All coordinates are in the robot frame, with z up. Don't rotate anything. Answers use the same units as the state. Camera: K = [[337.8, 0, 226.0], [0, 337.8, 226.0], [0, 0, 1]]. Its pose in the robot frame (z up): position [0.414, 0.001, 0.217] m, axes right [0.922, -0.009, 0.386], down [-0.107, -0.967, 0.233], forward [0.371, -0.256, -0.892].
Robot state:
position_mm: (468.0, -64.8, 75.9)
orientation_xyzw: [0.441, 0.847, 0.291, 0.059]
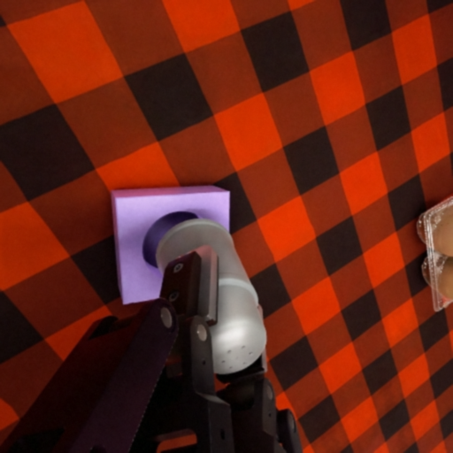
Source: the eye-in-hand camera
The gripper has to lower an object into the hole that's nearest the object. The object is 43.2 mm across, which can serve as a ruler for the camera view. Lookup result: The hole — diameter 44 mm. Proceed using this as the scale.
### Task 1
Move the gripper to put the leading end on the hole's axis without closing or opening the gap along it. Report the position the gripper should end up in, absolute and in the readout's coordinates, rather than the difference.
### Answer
(463.7, -66.6, 75.9)

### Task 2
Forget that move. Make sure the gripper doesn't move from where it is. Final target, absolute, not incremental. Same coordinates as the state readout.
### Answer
(468.0, -64.8, 75.9)
